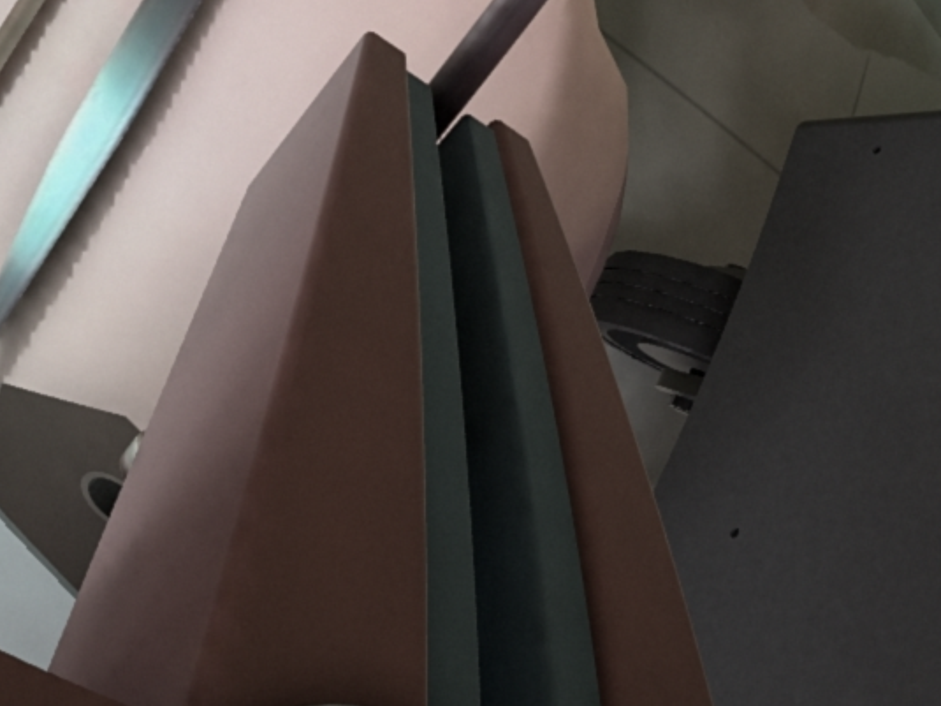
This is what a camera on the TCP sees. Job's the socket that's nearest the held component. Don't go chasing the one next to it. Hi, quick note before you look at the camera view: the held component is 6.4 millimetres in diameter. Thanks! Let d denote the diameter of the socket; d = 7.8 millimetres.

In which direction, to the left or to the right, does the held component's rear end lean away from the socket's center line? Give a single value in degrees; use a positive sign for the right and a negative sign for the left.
0.0
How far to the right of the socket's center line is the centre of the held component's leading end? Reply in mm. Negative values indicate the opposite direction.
0.3
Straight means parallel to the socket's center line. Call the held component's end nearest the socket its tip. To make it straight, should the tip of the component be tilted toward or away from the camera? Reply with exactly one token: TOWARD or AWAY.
TOWARD
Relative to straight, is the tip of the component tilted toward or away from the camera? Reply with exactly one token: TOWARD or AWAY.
AWAY
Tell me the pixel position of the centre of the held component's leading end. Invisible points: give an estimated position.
(140, 476)
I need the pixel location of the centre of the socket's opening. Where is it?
(116, 501)
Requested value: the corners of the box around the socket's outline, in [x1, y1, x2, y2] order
[87, 477, 143, 526]
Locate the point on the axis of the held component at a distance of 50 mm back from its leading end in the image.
(408, 144)
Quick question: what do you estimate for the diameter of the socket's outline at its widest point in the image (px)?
66 px
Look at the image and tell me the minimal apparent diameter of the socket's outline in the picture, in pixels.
33 px
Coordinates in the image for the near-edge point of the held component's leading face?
(128, 490)
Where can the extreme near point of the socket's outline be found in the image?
(104, 514)
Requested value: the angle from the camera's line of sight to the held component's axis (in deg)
49.9°
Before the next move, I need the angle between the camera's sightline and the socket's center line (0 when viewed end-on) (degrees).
58.7°
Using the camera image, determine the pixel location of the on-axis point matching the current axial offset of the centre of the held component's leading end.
(137, 475)
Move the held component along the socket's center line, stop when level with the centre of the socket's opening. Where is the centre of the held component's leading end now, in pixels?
(118, 502)
